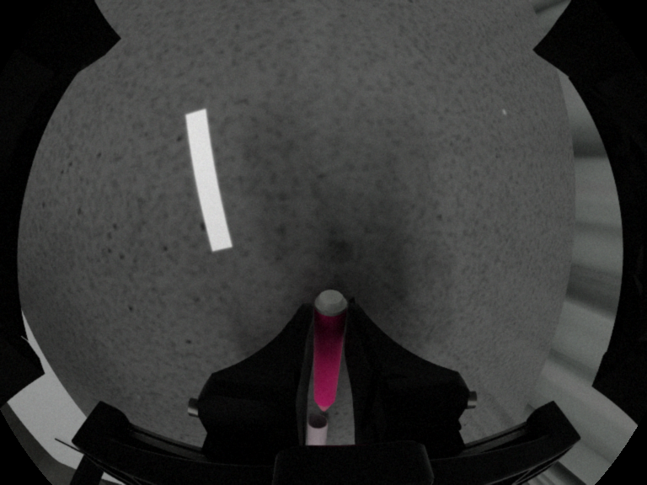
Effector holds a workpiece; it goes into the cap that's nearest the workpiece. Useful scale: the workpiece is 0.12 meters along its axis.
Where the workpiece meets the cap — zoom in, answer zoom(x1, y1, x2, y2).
zoom(280, 350, 380, 450)
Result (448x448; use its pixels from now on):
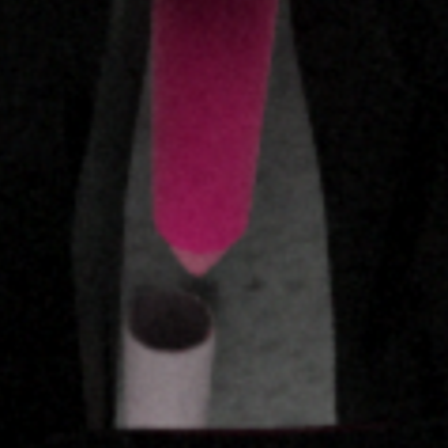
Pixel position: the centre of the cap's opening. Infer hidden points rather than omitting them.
(170, 320)
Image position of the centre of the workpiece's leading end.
(197, 269)
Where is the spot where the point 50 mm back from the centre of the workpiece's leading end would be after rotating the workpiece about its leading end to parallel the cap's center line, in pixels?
(209, 63)
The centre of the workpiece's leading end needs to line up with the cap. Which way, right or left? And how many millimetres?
Left, 4 mm
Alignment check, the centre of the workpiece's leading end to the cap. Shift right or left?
Left
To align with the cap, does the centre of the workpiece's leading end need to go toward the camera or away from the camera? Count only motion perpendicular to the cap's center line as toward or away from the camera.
Toward
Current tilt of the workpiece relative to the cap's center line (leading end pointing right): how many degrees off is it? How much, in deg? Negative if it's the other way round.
0
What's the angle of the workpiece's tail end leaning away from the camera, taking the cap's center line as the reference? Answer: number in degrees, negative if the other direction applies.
-15
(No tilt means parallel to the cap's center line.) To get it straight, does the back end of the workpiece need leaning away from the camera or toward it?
Away from the camera
